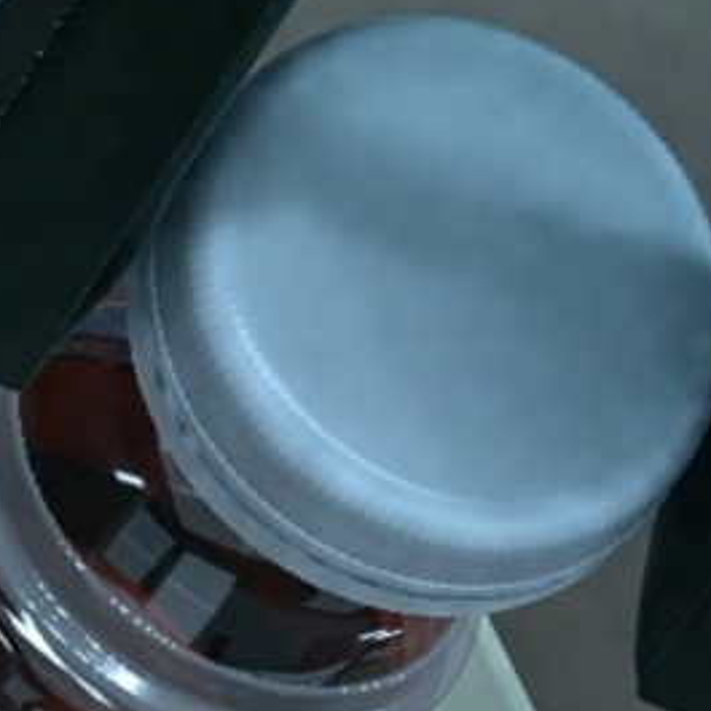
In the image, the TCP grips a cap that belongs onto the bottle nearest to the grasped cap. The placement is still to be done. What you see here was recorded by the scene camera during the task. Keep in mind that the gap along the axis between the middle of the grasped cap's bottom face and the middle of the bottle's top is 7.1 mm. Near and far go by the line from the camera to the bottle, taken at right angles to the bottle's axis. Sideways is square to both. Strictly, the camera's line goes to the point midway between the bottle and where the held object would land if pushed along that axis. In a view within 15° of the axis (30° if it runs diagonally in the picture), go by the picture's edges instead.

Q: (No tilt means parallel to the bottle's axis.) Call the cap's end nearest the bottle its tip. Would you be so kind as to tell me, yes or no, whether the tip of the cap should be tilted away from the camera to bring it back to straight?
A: No
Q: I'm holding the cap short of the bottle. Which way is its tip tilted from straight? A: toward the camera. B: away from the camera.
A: B
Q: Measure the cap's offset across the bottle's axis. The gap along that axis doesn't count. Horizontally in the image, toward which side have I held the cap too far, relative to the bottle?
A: The right.
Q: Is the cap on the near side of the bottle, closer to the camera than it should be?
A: No
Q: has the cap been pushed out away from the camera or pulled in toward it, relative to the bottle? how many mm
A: pushed out away from the camera, 2.2 mm
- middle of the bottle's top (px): (314, 388)
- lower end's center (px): (405, 339)
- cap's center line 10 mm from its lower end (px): (458, 282)
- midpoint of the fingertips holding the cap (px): (322, 480)
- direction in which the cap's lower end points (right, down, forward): [-0.33, 0.37, 0.87]
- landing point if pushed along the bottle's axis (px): (357, 395)
